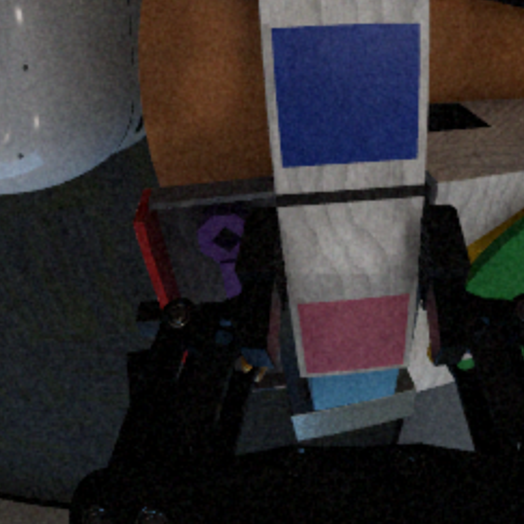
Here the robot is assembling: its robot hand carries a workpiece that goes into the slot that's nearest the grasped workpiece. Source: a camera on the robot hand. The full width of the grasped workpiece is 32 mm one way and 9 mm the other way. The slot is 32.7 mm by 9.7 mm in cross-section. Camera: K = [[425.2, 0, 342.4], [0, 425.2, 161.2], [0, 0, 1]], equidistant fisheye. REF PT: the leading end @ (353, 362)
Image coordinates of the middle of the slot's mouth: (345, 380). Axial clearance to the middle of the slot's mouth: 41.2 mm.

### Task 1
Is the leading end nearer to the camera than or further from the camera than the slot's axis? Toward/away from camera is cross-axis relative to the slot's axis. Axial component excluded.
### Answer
nearer
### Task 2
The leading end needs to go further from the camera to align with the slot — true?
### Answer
yes
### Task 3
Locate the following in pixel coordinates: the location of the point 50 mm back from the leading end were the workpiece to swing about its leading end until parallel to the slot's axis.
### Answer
(352, 230)
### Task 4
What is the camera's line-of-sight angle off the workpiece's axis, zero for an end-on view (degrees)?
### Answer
40 degrees
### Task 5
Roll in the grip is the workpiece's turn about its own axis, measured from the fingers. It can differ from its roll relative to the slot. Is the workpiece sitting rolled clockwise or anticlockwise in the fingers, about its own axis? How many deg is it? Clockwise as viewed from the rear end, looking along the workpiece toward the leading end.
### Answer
anticlockwise, 6 degrees
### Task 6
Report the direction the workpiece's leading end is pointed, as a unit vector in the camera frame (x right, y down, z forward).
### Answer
[0.03, 0.92, 0.39]
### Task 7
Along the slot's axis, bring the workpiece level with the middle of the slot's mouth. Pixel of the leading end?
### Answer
(354, 423)
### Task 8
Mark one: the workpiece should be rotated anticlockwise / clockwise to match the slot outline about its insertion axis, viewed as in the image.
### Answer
anticlockwise
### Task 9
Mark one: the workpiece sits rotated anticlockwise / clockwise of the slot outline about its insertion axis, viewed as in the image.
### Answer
clockwise
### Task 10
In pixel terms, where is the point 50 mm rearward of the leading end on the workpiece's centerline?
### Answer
(350, 221)
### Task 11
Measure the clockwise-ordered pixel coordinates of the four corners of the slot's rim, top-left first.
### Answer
(302, 379), (381, 363), (388, 381), (307, 398)
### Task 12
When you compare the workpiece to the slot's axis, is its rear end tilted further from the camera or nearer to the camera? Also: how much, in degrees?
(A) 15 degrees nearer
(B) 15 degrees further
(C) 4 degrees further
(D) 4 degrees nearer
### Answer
C
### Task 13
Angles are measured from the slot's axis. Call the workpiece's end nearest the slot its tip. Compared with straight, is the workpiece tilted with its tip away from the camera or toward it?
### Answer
It's tilted with its tip toward the camera.
